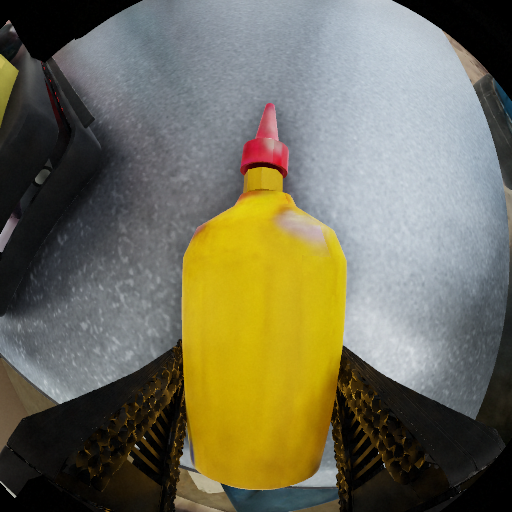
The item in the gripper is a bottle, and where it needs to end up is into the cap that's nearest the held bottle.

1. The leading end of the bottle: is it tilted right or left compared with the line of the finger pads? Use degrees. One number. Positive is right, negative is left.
2
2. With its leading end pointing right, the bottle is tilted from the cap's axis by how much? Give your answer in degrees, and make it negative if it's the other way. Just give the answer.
-4
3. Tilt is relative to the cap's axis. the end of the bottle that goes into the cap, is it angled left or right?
left
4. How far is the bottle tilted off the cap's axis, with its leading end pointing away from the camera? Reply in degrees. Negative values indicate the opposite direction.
1
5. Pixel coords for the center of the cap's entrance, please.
(263, 171)
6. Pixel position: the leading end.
(263, 175)
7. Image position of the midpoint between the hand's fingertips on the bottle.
(260, 353)
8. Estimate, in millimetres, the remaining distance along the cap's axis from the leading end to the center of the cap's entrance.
2.8 mm
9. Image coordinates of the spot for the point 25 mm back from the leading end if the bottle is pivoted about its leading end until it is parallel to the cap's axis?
(256, 235)
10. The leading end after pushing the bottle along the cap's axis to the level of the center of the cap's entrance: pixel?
(264, 169)
